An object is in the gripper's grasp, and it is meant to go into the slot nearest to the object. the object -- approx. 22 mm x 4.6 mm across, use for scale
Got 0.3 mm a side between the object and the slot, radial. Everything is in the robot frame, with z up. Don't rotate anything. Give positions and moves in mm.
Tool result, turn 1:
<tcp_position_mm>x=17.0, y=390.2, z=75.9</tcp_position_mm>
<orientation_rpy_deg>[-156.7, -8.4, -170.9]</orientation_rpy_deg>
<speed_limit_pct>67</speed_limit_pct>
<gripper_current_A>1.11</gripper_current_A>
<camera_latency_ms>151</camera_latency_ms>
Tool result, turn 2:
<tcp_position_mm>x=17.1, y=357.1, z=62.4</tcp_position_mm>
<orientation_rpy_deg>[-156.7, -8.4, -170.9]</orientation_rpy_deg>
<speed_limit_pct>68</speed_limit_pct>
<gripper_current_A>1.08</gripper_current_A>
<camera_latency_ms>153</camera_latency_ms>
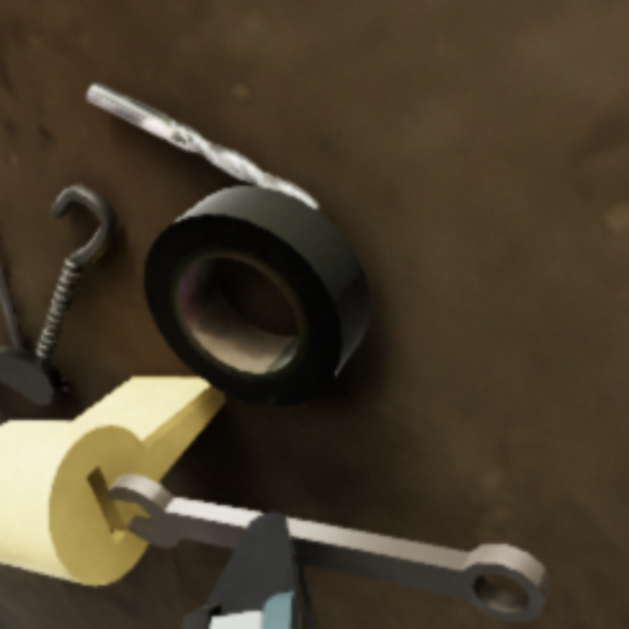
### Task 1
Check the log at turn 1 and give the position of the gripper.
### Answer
x=17.0, y=390.2, z=75.9
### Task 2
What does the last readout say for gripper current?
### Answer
1.08 A
